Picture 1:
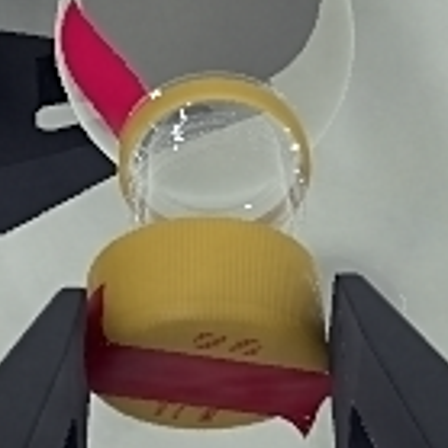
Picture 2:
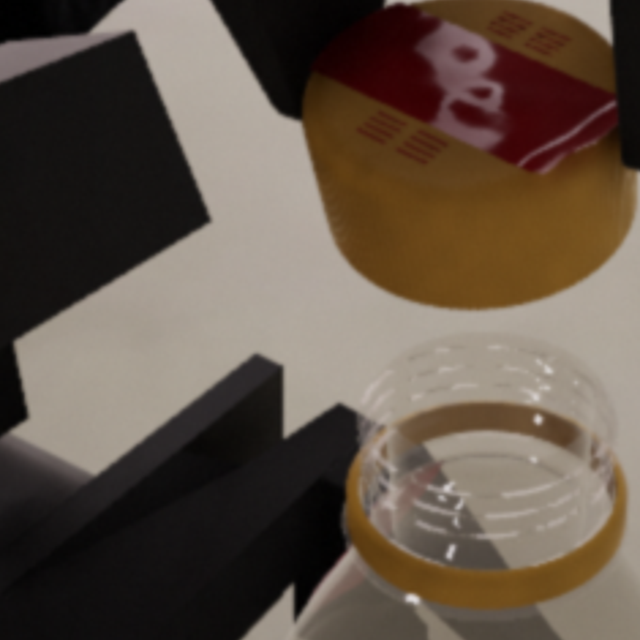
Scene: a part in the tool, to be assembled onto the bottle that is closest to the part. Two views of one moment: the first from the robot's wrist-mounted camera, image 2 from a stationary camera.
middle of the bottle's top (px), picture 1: (218, 219)
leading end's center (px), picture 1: (203, 285)
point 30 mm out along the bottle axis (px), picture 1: (228, 373)
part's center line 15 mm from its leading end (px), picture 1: (206, 397)
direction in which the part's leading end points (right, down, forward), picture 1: [0.00, -0.69, 0.72]
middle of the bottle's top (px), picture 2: (491, 395)
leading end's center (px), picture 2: (484, 196)
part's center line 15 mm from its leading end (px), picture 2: (464, 62)
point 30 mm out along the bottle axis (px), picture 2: (491, 120)
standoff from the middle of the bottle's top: 19.8 mm
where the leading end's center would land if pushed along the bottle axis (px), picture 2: (484, 365)
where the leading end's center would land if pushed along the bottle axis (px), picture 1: (200, 193)

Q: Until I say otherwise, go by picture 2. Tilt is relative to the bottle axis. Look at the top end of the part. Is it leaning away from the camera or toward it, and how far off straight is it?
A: Toward the camera, 14.5 degrees

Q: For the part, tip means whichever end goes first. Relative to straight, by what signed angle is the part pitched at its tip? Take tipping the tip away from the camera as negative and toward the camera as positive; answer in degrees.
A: -14.5°

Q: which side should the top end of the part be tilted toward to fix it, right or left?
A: right

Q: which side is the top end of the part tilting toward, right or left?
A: left

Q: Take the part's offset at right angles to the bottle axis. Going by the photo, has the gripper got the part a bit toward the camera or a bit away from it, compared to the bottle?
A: A bit away from the camera, 5.5 mm.

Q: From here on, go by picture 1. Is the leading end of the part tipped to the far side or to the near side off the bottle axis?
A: near side

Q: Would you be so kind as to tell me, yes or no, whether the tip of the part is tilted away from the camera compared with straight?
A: No
